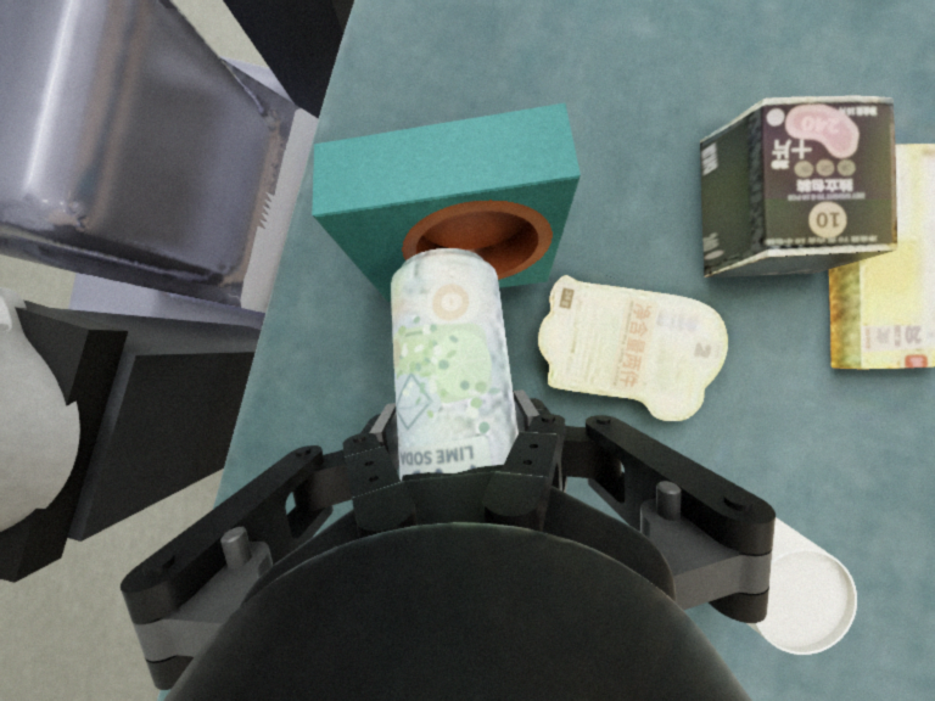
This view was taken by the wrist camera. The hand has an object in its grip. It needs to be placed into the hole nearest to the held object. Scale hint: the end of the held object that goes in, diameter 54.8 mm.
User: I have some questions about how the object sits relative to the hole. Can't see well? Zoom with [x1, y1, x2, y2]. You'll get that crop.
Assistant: [210, 120, 640, 550]
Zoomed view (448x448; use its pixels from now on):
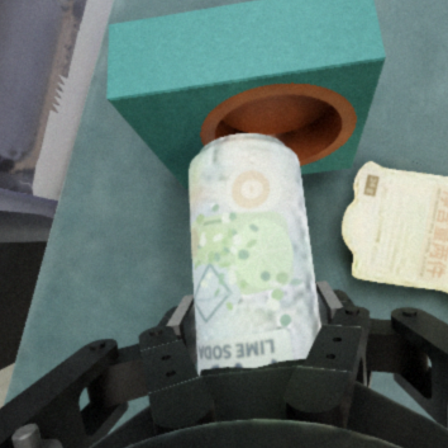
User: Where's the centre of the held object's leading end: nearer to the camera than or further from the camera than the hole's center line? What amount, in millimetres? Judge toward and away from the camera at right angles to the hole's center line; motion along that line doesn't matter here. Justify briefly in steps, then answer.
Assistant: Leading end at (243,155), hole at (278,136)
Gap along the axis ≈ 3.7 mm
Pushed straight in, it lands at (242,149)
Its miss has a component of 9.7 px further from the camera
Scale that way ≈ 1.06 px/mm
Offset = 9.7 / 1.06 = 9.2 mm
Final answer: further, 9.2 mm
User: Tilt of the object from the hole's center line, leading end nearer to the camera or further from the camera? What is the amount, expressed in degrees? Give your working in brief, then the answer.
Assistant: If it were straight, the object would be seen about 62° from end-on
It's seen about 62° from end-on
Its tail end leans 62 - 62 = 0°
Final answer: 0 deg
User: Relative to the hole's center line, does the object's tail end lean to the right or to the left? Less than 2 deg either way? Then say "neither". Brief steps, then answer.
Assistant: Leading end at (243,155)
50 mm back along its center line: (252,252)
If it were straight, that would be at (251,252)
The difference has a component of 0.9 px to the right
At about 2.13 px/mm, that's 0.9 / 2.13 = 0.4 mm
Its tail end leans asin(0.4 / 50) = 0° that way
Final answer: neither
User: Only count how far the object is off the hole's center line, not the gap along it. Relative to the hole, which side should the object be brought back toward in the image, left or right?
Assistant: Right
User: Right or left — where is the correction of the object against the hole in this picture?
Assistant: Right
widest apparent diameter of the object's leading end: 89 px
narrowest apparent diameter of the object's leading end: 43 px
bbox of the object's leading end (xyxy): [198, 131, 287, 174]
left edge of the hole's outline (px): (215,142)
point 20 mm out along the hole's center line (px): (282,174)
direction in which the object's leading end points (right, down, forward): [-0.10, -0.97, 0.24]
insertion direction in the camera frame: [-0.09, -0.96, 0.25]
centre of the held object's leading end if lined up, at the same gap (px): (279,142)
